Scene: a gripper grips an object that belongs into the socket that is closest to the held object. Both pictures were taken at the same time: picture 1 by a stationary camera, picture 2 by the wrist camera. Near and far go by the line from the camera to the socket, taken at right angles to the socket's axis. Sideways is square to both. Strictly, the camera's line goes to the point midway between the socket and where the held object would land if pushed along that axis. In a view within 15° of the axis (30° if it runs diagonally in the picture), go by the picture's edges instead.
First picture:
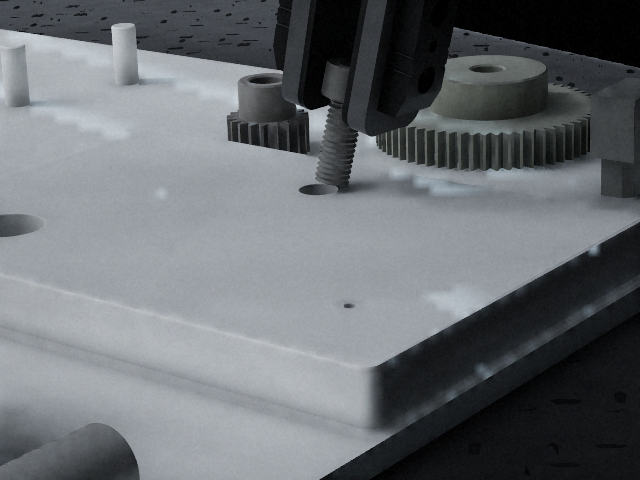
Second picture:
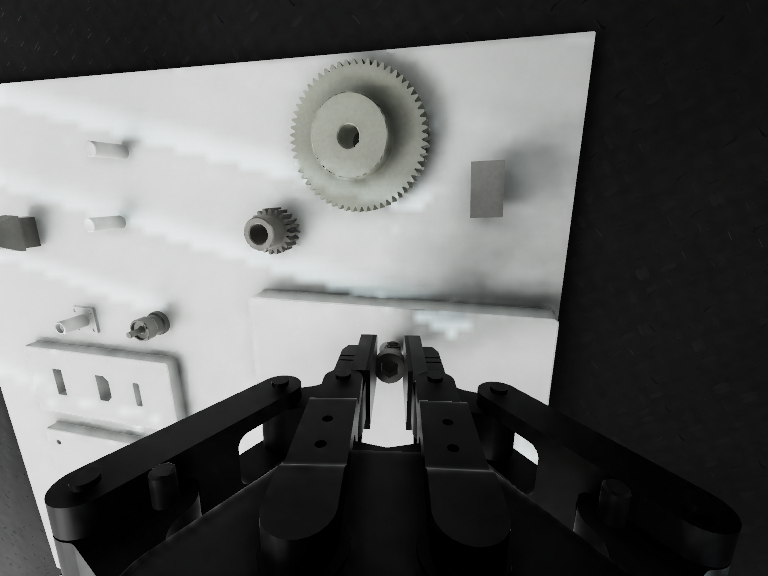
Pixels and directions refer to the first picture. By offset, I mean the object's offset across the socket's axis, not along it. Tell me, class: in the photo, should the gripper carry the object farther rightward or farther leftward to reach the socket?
It should carry it farther leftward.
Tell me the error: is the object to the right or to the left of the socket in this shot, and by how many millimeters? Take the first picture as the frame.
To the right, 3 millimeters
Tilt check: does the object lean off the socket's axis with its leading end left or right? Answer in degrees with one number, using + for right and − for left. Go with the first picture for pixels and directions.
-13
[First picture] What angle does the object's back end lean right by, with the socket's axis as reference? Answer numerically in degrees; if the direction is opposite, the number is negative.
13
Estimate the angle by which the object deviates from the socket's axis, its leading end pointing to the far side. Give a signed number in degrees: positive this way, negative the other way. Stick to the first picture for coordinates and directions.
-1
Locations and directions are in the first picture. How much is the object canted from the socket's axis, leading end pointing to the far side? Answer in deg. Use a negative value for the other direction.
-1
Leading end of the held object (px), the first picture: (331, 180)
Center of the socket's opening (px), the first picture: (318, 189)
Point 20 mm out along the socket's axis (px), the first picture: (315, 106)
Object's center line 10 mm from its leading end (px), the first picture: (339, 140)
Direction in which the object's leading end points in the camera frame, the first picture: [-0.19, 0.94, 0.29]
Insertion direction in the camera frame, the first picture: [0.03, 0.95, 0.32]
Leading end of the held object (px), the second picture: (392, 349)
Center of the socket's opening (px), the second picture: (388, 350)
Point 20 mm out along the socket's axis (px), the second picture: (378, 369)
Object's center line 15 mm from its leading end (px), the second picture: (391, 358)
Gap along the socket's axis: 2 mm
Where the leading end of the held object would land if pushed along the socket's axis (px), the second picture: (393, 347)
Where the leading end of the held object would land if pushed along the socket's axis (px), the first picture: (331, 188)
